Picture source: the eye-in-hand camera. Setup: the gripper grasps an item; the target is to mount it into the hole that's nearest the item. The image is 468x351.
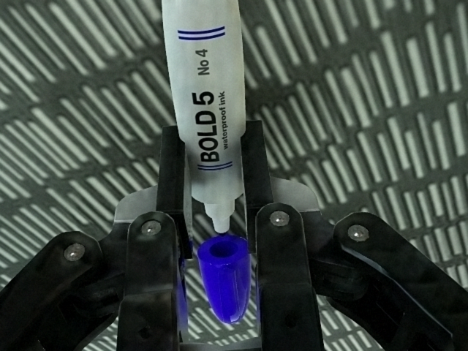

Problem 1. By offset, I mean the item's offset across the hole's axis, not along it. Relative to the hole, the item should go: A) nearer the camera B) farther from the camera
A
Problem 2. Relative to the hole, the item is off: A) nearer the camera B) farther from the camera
B
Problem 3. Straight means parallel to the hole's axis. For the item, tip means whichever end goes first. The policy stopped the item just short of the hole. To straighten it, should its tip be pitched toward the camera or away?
Its tip should be pitched toward the camera.
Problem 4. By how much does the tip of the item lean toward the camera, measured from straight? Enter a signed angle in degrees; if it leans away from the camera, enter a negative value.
-13.5°
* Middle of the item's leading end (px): (222, 236)
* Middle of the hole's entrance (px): (223, 249)
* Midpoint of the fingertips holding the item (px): (214, 146)
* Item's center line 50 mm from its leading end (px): (215, 167)
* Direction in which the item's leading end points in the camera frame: [0.03, 0.57, 0.82]
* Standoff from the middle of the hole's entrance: 3.9 mm
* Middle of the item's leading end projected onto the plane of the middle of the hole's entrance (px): (223, 242)
